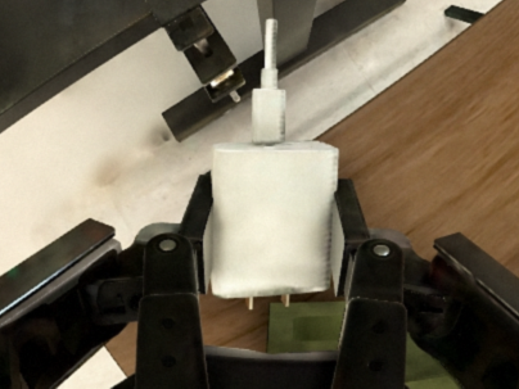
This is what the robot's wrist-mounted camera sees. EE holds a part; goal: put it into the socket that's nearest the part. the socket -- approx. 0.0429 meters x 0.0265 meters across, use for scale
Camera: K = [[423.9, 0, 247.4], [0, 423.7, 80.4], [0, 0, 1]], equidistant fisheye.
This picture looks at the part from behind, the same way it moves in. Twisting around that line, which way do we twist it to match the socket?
Clockwise.
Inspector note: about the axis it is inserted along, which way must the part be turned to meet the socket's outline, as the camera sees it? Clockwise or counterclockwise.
clockwise
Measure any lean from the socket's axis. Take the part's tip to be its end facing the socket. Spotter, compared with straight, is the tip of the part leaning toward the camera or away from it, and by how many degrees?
Away from the camera, 8°
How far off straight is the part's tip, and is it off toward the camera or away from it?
8°, away from the camera
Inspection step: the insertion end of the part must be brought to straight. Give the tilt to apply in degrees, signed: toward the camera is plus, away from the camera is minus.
8°
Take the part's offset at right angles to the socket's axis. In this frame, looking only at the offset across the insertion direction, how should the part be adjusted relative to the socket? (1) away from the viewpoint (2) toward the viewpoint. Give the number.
1
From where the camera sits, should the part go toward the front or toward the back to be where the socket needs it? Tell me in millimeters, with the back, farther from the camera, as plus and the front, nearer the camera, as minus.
+15.3 mm
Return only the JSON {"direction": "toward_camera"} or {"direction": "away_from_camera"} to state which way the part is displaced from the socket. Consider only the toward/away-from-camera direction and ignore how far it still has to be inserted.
{"direction": "toward_camera"}
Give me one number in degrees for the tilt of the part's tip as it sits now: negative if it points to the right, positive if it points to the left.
+2°
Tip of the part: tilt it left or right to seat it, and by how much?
Right by 2°
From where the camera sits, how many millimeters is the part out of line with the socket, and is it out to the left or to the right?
29.3 mm, to the left
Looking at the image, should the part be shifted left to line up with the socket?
No
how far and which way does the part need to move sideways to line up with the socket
29.3 mm right
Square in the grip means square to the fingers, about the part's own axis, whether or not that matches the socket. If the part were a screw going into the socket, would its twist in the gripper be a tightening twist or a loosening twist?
It would be a loosening twist of 14 degrees.
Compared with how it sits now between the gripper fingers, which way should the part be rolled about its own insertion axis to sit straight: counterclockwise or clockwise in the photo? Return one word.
clockwise
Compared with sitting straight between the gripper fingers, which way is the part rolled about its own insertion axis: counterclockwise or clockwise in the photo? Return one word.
counterclockwise
